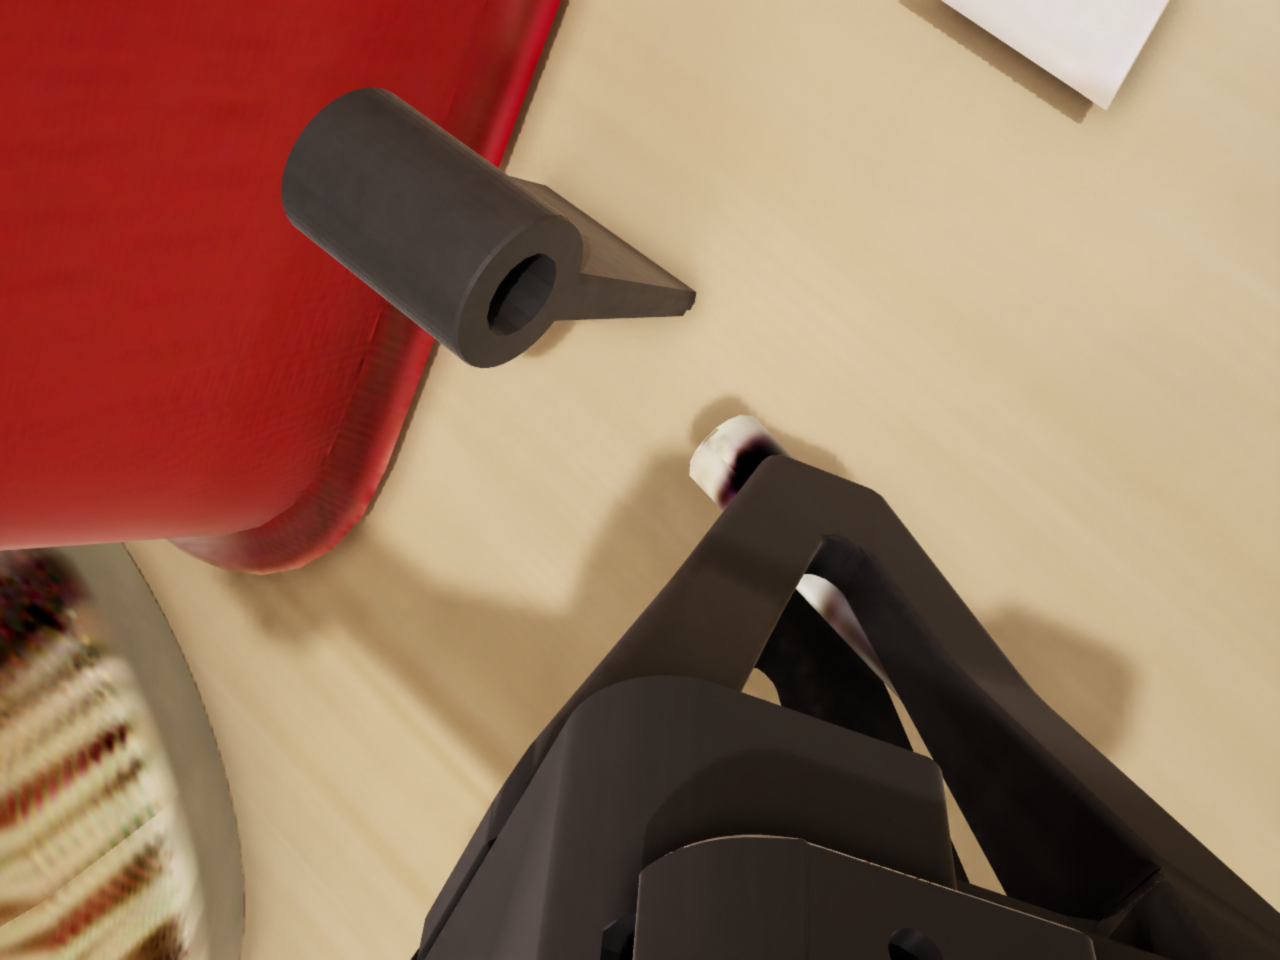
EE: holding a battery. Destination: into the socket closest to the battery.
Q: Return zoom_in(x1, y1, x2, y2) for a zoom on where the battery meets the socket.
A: zoom_in(410, 100, 850, 540)
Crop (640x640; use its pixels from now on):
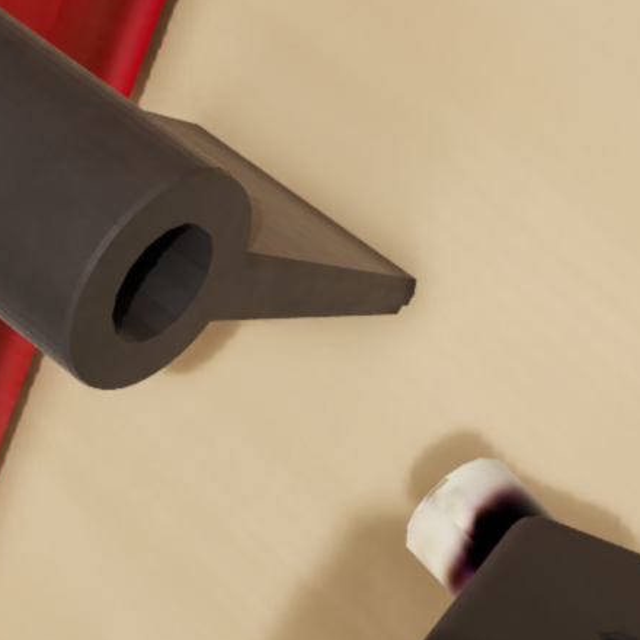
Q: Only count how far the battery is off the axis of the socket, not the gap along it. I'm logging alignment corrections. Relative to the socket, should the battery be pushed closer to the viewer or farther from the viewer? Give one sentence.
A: It should be pushed closer to the viewer.
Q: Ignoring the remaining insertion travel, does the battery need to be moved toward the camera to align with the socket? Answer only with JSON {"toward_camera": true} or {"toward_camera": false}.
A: {"toward_camera": true}
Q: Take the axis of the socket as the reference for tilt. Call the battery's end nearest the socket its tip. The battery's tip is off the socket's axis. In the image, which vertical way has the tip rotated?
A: Up
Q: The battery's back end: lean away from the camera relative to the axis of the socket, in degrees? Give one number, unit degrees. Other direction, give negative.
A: -2.5
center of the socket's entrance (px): [163, 283]
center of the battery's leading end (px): [443, 493]
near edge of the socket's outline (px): [134, 261]
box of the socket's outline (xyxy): [112, 223, 213, 342]
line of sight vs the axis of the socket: 60.2 deg
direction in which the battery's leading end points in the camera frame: [-0.62, -0.68, 0.39]
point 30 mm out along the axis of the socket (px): [423, 480]
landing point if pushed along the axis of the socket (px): [173, 289]
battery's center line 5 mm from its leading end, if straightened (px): [490, 529]
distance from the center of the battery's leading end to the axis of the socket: 2.0 mm
